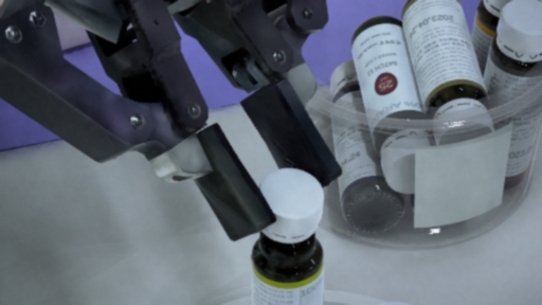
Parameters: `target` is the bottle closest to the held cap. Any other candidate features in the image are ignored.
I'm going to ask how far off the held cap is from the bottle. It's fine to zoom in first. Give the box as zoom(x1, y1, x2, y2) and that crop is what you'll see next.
zoom(230, 160, 340, 270)
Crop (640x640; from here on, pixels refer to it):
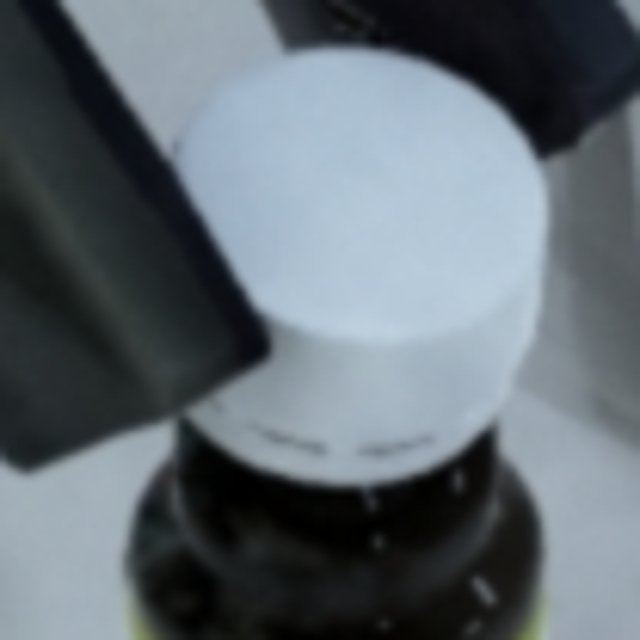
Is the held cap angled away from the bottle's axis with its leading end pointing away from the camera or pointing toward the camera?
away
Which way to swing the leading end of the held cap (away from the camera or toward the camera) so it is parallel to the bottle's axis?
toward
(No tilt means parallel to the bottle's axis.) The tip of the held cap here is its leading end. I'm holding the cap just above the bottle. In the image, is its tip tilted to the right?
No
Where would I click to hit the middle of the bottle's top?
(335, 426)
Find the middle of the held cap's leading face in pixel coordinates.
(331, 340)
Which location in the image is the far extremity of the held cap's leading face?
(334, 197)
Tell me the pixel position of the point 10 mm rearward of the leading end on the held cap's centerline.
(352, 230)
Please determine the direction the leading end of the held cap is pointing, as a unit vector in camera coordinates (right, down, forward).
[-0.11, 0.64, 0.76]
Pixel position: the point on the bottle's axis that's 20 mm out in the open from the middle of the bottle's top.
(334, 166)
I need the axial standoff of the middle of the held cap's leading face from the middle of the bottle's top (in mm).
6.6 mm
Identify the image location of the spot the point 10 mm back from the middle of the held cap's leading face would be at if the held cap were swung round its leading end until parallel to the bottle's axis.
(331, 210)
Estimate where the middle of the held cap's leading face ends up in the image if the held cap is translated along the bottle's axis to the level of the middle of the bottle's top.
(331, 425)
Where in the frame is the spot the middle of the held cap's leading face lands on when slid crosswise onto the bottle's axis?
(335, 341)
